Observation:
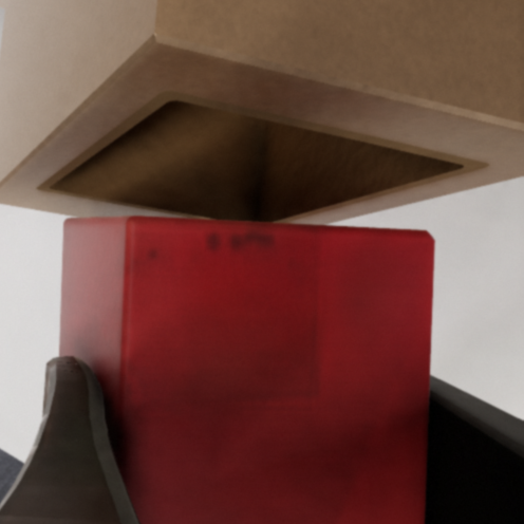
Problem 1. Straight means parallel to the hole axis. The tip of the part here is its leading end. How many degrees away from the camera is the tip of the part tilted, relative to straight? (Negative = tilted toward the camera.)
-13.4°

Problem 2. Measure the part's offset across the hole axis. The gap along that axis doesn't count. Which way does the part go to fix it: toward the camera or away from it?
Away from the camera, 2.4 mm.

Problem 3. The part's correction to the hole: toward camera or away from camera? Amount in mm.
Away from camera, 2.4 mm.

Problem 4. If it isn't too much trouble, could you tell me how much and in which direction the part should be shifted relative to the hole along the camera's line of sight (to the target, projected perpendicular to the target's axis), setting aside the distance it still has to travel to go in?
2.4 mm away from the camera
